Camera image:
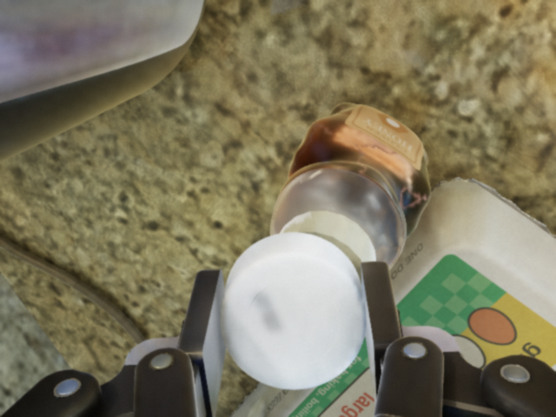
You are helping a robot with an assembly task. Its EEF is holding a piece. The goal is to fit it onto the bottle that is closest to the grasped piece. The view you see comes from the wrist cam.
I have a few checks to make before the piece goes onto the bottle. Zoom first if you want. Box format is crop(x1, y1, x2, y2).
crop(180, 137, 460, 417)
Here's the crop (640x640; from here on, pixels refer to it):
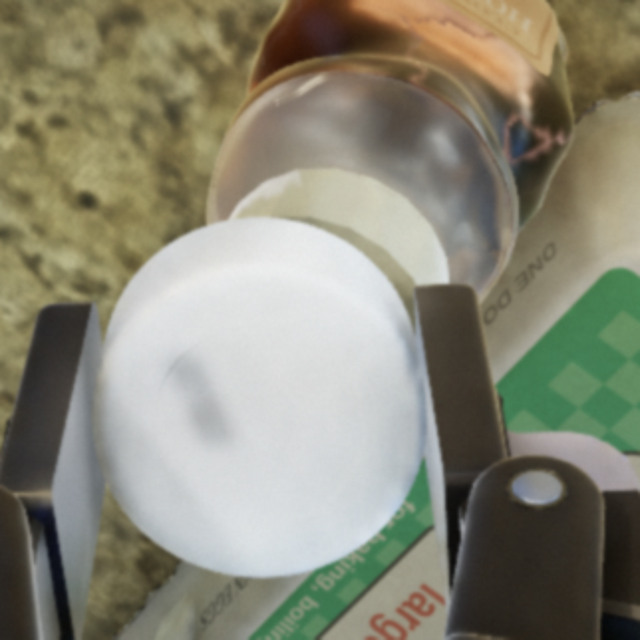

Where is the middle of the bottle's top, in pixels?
[307, 330]

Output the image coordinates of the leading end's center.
[259, 369]

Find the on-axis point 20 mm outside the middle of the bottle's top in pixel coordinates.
[272, 411]

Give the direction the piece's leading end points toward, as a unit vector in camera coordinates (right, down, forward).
[0.04, -0.20, 0.98]

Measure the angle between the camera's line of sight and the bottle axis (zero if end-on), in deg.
34

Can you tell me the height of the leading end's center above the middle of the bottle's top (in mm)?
14

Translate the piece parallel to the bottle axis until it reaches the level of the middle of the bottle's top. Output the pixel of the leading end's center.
[285, 316]

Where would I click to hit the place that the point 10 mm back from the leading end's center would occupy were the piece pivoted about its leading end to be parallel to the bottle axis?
[239, 412]

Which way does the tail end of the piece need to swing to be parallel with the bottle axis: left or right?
left

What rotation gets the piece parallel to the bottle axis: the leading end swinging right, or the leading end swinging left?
right

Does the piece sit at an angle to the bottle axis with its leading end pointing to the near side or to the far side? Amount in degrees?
17 degrees to the far side

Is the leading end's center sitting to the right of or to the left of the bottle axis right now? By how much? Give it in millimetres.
4 mm left

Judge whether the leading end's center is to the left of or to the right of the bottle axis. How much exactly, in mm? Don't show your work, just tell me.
4 mm left
